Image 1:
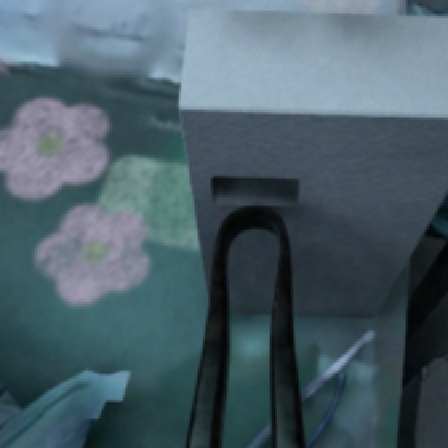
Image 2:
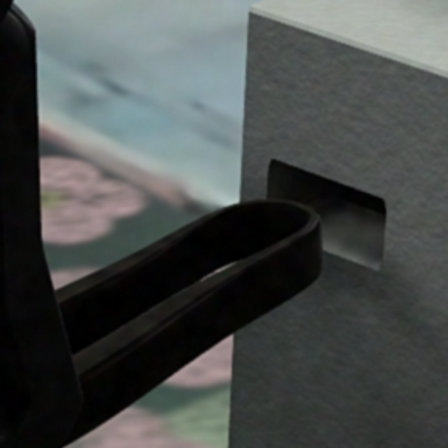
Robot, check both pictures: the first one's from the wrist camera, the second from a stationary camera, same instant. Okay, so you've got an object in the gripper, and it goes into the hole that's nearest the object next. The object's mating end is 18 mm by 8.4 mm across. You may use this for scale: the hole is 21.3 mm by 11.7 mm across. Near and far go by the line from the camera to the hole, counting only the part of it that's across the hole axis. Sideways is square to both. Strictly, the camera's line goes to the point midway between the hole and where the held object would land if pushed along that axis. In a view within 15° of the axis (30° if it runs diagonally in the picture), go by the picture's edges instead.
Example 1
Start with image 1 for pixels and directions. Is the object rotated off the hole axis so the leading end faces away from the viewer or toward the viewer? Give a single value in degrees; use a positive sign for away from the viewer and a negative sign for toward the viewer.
-0.1
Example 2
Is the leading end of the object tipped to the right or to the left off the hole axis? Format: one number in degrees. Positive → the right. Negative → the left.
-0.1
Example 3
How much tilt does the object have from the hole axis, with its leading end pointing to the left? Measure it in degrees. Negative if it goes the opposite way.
+0.1
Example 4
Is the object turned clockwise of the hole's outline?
No.
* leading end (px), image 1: [254, 214]
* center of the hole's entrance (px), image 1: [255, 191]
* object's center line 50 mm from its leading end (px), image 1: [247, 425]
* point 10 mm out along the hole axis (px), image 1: [253, 227]
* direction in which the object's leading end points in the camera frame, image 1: [0.03, -0.91, 0.41]
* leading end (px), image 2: [298, 227]
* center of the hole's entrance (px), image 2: [324, 214]
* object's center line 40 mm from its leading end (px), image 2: [120, 328]
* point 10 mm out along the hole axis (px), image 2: [284, 237]
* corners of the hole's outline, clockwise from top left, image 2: [268, 156], [387, 200], [382, 272], [264, 228]
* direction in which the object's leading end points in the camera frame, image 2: [0.53, -0.34, 0.77]
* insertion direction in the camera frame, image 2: [0.54, -0.34, 0.77]
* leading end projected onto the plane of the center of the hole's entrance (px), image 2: [325, 212]
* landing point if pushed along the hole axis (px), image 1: [255, 191]
